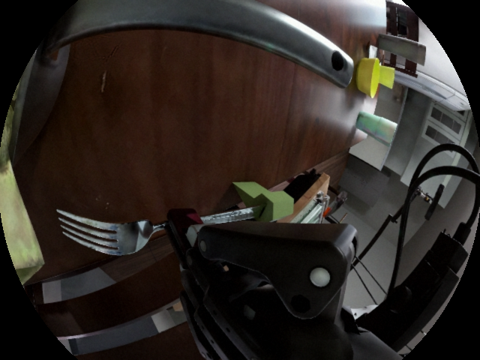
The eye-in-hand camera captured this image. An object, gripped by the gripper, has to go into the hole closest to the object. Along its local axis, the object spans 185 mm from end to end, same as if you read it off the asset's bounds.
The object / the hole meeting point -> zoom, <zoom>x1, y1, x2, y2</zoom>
<zoom>200, 170, 300, 270</zoom>
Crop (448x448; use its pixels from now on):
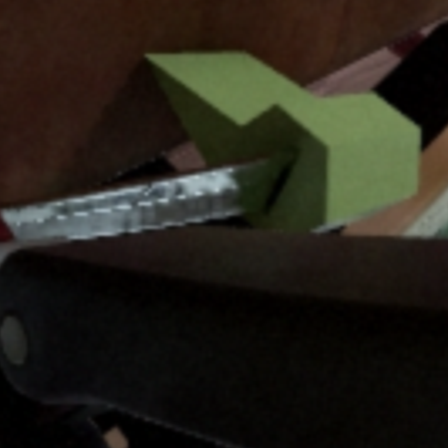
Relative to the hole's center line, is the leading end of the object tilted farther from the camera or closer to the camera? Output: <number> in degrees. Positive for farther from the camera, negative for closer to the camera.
5
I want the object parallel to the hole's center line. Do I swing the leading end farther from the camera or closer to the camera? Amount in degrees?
Closer, 5 deg
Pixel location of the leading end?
(276,177)
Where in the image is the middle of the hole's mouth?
(275,176)
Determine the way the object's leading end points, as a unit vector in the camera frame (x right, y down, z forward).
[0.67, 0.02, 0.74]
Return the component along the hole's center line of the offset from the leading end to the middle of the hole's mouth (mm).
1.2 mm
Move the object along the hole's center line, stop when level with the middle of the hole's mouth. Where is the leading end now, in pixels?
(279,177)
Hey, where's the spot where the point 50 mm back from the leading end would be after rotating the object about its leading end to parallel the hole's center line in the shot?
(120,209)
